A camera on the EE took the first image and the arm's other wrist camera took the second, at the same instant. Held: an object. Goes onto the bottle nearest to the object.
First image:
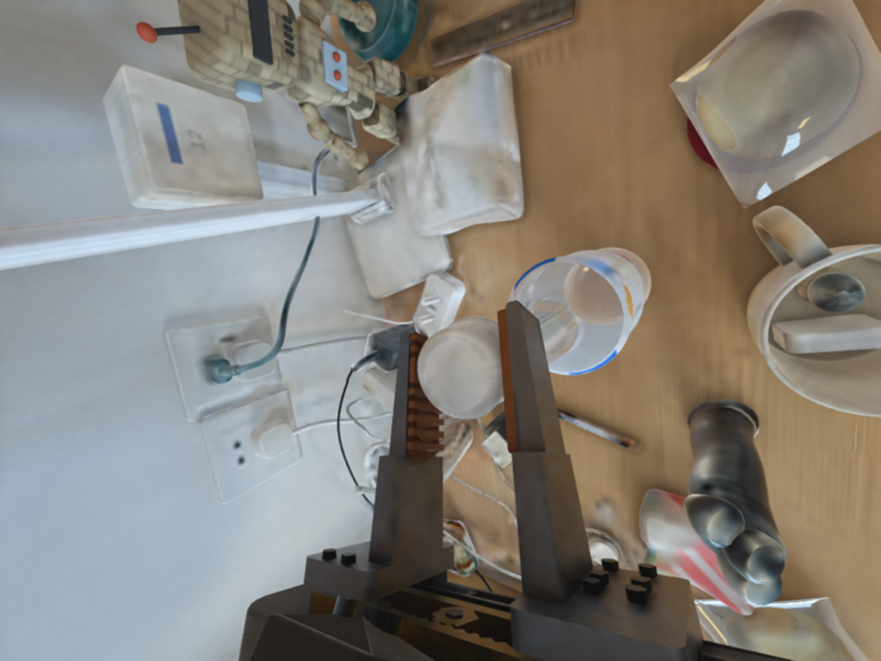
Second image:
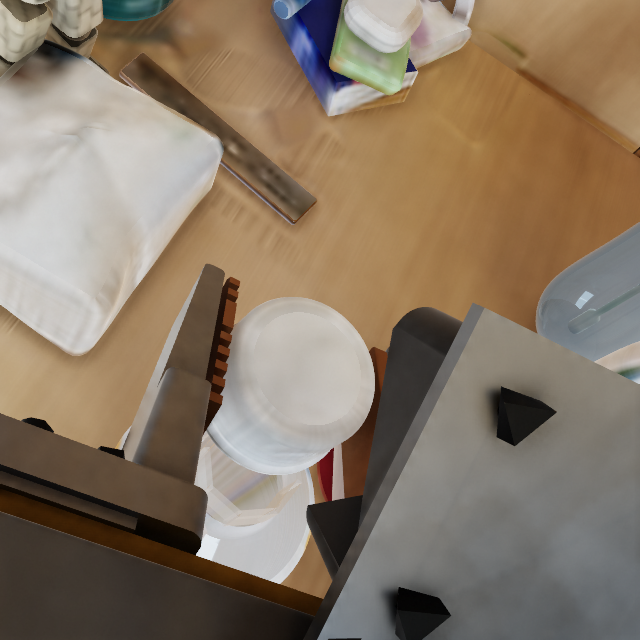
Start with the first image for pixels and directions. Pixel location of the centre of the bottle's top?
(539, 335)
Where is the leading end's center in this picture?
(478, 360)
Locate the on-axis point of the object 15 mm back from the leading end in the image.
(458, 374)
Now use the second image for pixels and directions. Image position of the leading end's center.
(270, 396)
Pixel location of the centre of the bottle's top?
(253, 465)
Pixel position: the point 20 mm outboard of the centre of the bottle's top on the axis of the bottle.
(281, 443)
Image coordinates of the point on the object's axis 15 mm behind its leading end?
(304, 370)
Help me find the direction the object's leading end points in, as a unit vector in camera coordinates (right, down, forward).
[-0.45, 0.38, 0.81]
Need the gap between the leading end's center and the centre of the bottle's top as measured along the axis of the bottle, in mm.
36.6 mm
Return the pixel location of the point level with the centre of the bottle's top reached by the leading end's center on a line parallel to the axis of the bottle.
(221, 444)
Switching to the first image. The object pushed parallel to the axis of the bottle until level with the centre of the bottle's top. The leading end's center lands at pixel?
(518, 335)
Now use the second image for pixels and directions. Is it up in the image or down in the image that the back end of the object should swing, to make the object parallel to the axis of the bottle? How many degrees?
up, 0.3°
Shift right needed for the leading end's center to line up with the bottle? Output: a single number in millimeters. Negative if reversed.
8.0
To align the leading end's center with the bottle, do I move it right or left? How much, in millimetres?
right, 8.0 mm
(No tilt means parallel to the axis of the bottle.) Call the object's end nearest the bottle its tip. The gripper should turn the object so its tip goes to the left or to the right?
So the tip goes to the right.
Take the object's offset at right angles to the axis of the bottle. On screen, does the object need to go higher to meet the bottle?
No
